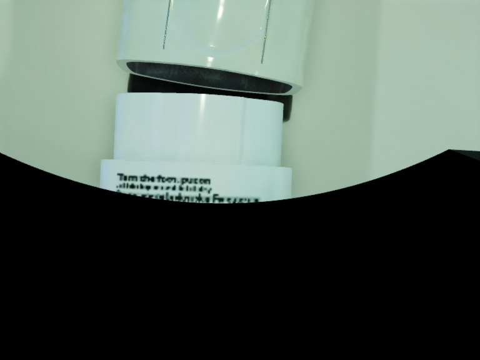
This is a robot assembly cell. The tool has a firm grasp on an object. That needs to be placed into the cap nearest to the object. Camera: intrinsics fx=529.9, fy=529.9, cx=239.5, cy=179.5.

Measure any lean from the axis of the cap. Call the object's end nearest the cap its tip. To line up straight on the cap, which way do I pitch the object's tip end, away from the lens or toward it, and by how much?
Toward the lens, 2°
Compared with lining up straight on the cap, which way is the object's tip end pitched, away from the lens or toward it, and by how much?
Away from the lens, 2°
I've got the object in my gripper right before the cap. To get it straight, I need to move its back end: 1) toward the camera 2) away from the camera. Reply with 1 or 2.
2
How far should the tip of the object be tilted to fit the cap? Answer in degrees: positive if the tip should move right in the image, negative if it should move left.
+5°
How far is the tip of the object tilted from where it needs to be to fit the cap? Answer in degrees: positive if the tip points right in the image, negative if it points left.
-5°
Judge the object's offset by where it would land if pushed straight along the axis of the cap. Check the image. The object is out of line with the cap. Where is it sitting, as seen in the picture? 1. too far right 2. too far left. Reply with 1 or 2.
2
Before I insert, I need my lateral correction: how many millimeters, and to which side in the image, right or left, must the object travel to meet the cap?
1.6 mm, right
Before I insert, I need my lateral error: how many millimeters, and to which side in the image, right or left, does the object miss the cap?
1.6 mm, left
